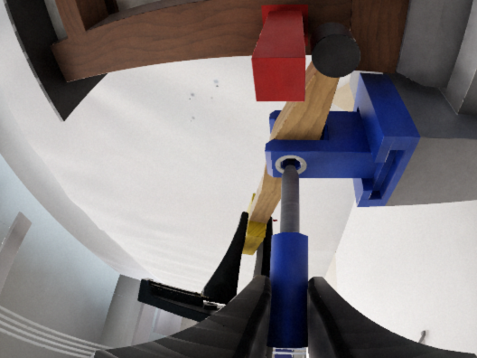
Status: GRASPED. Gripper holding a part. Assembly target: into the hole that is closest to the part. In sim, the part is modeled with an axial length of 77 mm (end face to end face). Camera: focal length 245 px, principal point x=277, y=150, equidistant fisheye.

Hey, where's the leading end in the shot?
x=290, y=167

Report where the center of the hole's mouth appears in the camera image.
x=290, y=165

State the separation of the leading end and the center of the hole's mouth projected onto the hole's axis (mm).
1.8

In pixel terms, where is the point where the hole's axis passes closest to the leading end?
x=290, y=168

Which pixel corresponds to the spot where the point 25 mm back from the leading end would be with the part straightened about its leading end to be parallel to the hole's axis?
x=289, y=215

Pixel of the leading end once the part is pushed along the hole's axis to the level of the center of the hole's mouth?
x=290, y=164

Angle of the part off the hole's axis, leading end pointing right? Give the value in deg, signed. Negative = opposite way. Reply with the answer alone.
-1

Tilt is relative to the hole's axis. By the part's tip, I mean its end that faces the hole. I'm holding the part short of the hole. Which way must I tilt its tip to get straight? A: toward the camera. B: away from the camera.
B

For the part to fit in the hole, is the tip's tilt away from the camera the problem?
No

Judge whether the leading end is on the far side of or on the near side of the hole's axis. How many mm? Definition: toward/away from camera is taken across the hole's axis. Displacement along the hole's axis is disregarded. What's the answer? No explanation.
0.8 mm to the near side

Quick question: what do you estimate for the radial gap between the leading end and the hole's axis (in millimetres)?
0.8

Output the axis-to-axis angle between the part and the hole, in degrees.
4
